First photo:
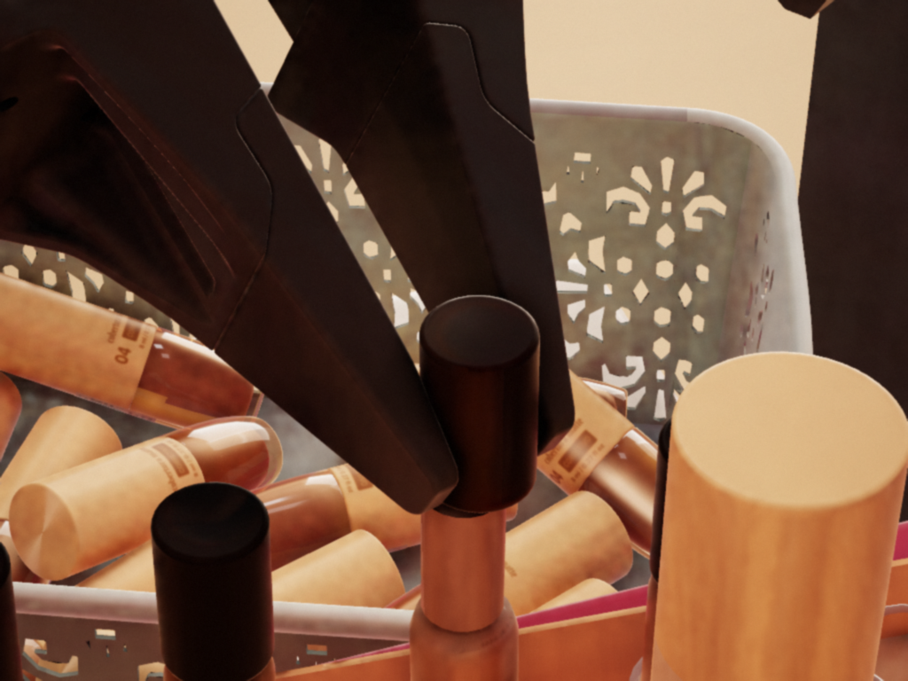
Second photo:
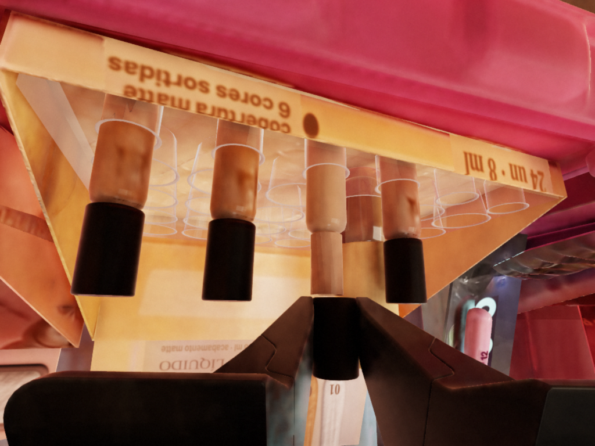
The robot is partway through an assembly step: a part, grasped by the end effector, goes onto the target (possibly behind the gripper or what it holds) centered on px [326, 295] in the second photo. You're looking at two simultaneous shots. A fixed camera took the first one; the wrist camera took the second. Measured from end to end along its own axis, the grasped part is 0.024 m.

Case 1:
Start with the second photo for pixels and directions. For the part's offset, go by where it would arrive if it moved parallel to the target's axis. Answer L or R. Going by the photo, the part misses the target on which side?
R

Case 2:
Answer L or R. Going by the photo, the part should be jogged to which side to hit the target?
L

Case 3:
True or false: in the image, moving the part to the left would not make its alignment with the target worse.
True
